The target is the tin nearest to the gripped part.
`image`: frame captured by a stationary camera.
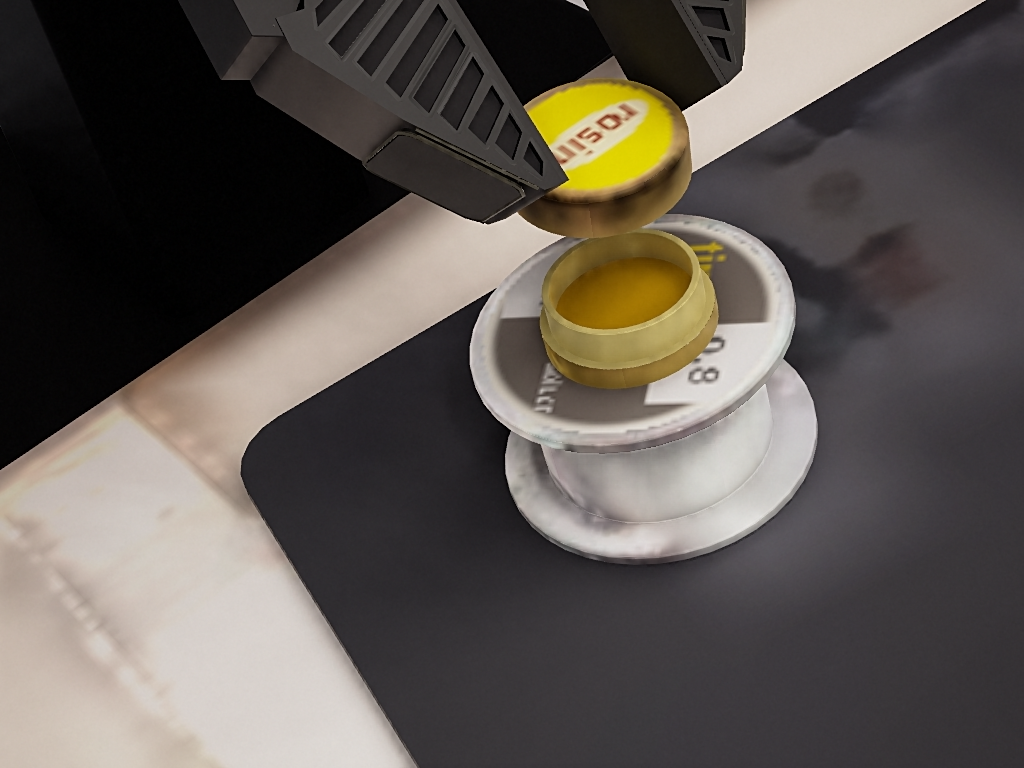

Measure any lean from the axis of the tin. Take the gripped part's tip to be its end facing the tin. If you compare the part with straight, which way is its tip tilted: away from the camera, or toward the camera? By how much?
Away from the camera, 5 degrees
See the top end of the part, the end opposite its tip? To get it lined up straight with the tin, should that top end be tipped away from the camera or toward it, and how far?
Away from the camera, 5 degrees.
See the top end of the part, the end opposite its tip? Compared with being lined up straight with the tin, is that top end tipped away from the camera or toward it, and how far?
Toward the camera, 5 degrees.
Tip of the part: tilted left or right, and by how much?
Left by 4°
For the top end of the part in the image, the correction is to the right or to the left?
left
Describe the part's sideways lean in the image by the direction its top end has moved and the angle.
Right, 4°
